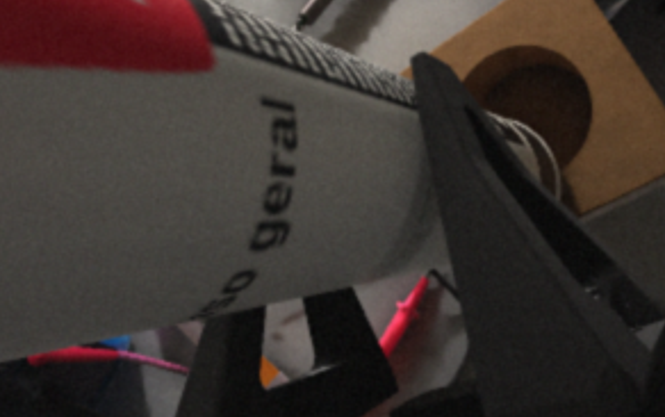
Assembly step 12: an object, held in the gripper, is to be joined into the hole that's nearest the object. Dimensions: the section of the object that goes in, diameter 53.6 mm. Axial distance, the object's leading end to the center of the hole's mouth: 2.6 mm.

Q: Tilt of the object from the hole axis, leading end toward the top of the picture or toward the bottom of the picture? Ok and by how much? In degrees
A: Up, 1 deg
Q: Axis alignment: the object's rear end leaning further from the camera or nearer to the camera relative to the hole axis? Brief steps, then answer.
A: Leading end at (492, 186)
50 mm back along its center line: (433, 180)
If it were straight, that would be at (442, 180)
The difference has a component of 7.6 px further from the camera
At about 2.98 px/mm, that's 7.6 / 2.98 = 2.6 mm
Its rear end leans asin(2.6 / 50) = 3° that way, so its leading end points nearer to the camera
So: Further
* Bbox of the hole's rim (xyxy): [452, 45, 592, 184]
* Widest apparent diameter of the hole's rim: 144 px
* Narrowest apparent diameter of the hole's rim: 135 px
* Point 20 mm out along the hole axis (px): (502, 105)
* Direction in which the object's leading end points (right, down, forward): [0.53, 0.09, 0.84]
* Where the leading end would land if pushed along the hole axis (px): (494, 186)
